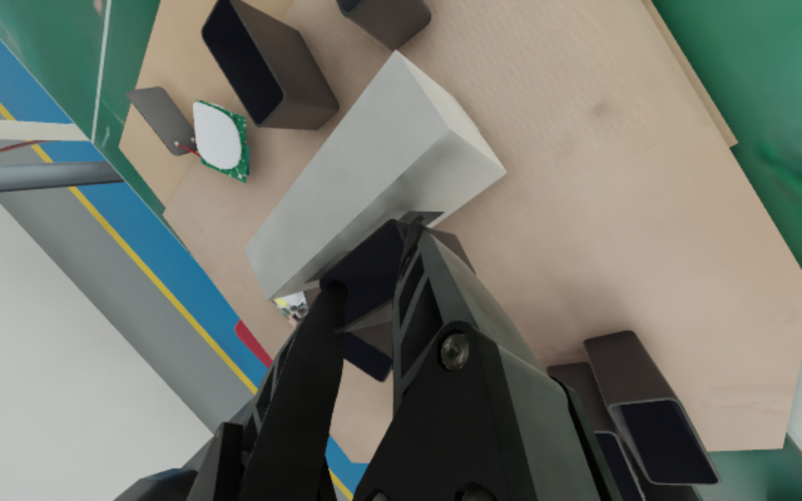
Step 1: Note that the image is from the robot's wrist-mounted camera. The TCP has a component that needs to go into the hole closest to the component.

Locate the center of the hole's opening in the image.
x=378, y=245
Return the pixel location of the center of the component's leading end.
x=388, y=253
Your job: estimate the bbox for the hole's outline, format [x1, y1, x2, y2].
[303, 210, 445, 283]
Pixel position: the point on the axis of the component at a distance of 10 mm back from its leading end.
x=395, y=271
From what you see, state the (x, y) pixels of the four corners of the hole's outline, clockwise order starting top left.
x=303, y=283, x=387, y=210, x=445, y=211, x=373, y=265
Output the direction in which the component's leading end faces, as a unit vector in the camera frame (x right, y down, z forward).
[-0.37, -0.86, 0.35]
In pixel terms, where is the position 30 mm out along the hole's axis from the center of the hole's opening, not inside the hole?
x=407, y=298
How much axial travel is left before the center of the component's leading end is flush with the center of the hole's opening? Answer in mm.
6 mm
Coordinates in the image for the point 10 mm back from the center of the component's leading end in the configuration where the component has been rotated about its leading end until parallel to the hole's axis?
x=397, y=270
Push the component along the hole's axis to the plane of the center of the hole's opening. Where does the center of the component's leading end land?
x=382, y=243
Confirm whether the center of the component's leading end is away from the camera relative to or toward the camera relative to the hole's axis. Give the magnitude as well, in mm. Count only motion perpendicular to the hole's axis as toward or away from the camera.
Hard to tell from this view: probably between 3 mm toward and 8 mm away. A closer look or another angle would help.
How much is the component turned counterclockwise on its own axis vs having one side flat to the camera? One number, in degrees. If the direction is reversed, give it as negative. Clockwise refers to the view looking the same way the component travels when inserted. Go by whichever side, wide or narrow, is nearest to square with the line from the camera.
36
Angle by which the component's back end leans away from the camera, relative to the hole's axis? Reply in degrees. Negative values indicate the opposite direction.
-9
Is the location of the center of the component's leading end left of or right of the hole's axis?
right
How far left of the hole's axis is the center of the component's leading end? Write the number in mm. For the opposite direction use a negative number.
-2
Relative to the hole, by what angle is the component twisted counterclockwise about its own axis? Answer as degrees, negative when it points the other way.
0
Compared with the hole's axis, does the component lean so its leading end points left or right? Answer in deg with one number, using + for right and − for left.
7
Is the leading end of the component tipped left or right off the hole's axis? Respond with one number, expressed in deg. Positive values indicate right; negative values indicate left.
7
